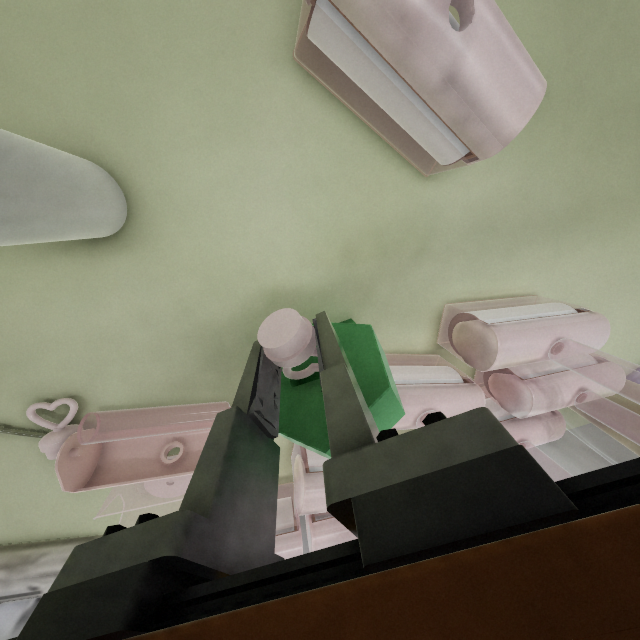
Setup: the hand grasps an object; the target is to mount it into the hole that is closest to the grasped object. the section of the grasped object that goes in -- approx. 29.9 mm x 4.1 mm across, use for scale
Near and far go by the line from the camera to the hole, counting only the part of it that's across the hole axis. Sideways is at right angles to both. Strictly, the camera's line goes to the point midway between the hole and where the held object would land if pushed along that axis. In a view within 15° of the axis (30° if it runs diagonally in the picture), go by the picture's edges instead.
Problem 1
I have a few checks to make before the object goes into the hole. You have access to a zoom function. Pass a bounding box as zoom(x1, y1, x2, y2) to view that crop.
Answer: zoom(250, 300, 400, 450)
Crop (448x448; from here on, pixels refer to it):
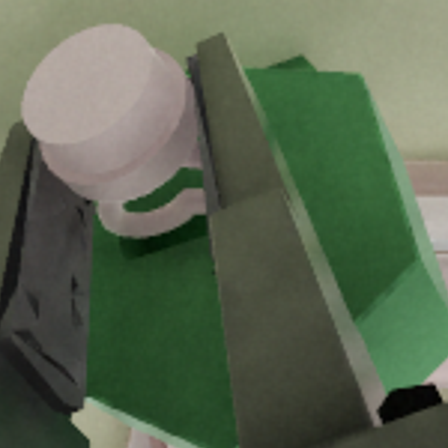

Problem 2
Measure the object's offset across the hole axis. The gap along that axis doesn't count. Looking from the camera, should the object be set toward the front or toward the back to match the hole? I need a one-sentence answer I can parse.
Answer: It should be set toward the back.

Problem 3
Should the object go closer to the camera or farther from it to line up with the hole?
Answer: Farther
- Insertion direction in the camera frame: [0.43, 0.63, 0.65]

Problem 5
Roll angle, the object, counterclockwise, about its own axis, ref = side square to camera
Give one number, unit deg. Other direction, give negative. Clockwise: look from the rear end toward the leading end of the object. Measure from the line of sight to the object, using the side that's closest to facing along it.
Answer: -30.1
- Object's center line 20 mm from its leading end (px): [150, 156]
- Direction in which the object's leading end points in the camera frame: [0.37, 0.59, 0.71]

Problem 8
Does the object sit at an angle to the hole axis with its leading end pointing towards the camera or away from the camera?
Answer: Away

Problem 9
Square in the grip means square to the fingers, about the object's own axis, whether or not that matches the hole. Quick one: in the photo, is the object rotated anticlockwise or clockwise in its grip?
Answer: It's rotated clockwise in its grip.
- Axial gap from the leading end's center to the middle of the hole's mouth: 2.6 mm
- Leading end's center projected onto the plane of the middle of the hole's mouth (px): [208, 222]

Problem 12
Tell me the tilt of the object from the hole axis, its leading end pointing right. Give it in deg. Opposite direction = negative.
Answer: -0.9
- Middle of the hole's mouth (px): [204, 215]
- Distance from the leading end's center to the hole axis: 1.9 mm
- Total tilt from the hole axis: 5.4°
